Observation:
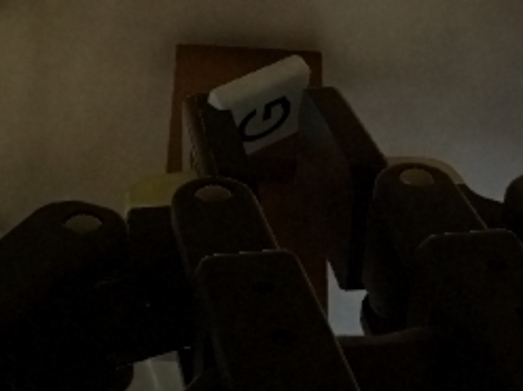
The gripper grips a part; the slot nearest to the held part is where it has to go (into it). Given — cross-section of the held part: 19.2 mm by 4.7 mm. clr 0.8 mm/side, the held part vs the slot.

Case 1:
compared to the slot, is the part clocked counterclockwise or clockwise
counterclockwise

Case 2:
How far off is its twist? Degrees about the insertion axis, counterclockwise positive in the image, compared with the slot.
+32

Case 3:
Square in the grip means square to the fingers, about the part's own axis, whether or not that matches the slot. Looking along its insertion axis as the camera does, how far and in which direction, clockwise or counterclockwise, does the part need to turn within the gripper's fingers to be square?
It needs to turn 23° clockwise in the fingers.

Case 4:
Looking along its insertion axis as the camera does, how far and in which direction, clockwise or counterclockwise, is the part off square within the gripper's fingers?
It's 23° counterclockwise off square in the fingers.
